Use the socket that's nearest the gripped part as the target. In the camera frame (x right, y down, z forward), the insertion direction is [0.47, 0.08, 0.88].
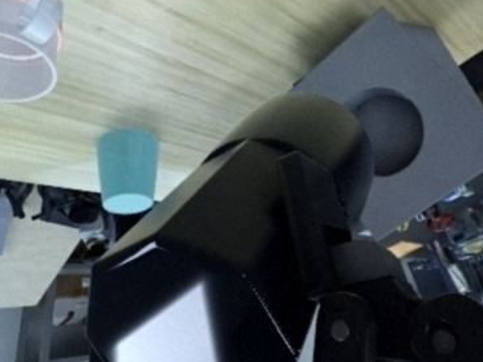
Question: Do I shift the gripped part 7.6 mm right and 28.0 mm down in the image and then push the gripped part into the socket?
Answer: Not yet. That move goes the wrong way. Tilt the gripped part's back end 10.0 degrees left and 19.0 degrees up in the image, pivoting on its leading end. Shift the gripped part 7.6 mm right and 28.0 mm up in the image. Then guide it straight in.
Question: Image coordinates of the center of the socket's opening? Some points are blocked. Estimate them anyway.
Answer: [375, 132]
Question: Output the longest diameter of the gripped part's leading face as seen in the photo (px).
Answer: 143 px
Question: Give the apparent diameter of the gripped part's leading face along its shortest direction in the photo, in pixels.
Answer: 131 px
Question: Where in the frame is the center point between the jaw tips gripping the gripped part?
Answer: [220, 194]
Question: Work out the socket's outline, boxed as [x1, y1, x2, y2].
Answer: [332, 87, 423, 177]
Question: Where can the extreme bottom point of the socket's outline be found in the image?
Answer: [376, 177]
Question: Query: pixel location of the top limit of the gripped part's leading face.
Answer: [295, 91]
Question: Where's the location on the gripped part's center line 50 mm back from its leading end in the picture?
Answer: [276, 199]
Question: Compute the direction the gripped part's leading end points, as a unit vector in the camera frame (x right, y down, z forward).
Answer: [0.29, -0.24, 0.93]
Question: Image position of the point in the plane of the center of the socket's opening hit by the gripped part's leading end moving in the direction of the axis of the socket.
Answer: [367, 164]
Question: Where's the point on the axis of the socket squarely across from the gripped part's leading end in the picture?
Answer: [313, 110]
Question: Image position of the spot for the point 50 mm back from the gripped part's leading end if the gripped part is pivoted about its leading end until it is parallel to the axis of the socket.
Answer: [254, 161]
